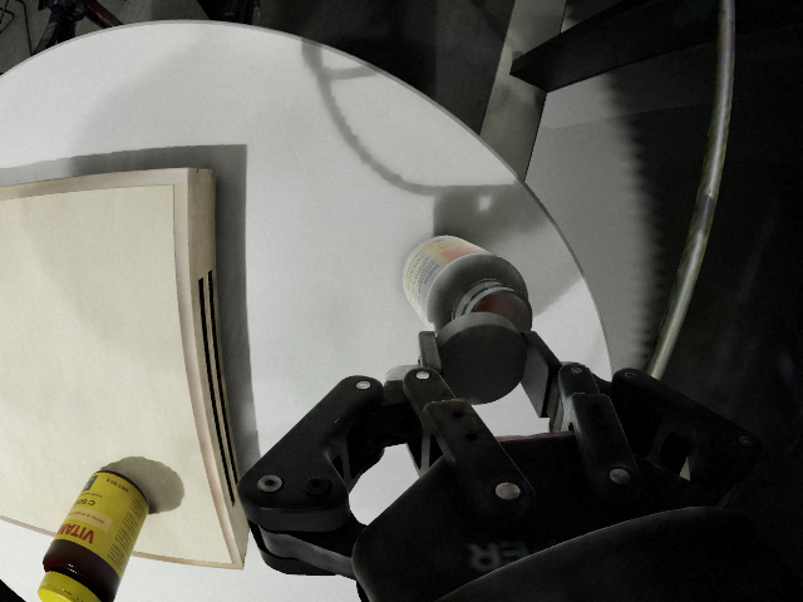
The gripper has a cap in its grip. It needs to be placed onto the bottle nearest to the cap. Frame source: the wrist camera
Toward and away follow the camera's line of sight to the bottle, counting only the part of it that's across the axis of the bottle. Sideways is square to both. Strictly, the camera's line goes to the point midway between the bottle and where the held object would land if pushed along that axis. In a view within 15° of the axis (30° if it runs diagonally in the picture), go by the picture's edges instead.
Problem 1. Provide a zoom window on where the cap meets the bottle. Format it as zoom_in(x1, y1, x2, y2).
zoom_in(350, 190, 600, 440)
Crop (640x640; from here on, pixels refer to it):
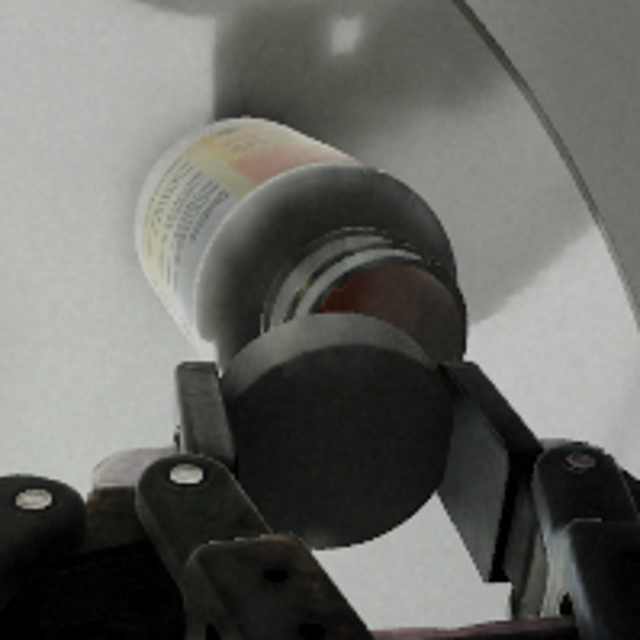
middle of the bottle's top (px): (384, 348)
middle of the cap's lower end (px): (325, 419)
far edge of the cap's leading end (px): (393, 486)
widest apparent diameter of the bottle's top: 191 px
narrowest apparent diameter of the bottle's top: 162 px
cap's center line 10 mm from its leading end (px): (336, 451)
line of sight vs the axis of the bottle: 32°
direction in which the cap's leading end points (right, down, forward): [-0.02, -0.41, 0.91]
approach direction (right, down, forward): [-0.18, -0.29, 0.94]
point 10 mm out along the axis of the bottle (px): (407, 368)
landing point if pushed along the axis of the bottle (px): (302, 392)
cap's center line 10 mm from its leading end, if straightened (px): (346, 444)
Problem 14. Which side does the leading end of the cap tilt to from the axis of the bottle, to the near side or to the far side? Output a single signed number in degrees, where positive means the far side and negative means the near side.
1
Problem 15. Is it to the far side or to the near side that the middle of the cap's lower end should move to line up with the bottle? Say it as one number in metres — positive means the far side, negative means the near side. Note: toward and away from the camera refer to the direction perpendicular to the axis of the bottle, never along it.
0.0056
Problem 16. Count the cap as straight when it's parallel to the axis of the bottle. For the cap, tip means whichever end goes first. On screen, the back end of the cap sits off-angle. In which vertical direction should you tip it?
Up
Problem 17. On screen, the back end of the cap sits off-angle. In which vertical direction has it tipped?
Down
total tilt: 11°
